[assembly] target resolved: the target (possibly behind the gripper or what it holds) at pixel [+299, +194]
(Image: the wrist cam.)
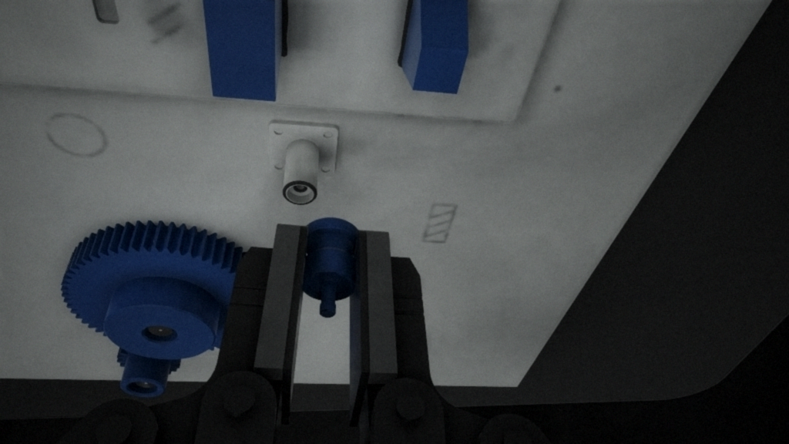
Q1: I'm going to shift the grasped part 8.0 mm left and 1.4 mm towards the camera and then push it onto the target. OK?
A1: Yes. It's already straight, so go ahead.
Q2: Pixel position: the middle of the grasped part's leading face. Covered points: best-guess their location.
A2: (331, 234)
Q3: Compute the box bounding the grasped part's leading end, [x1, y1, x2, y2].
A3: [302, 216, 360, 251]
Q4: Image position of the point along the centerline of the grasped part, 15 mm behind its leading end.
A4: (328, 288)
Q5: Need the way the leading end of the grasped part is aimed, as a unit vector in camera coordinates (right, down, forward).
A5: [-0.03, -0.77, 0.63]
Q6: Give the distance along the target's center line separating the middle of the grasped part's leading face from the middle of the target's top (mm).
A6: 11.2
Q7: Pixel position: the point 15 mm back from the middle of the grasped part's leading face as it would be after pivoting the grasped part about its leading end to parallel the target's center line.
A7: (329, 287)
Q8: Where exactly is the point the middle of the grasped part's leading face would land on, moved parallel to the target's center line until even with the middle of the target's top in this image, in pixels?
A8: (332, 199)
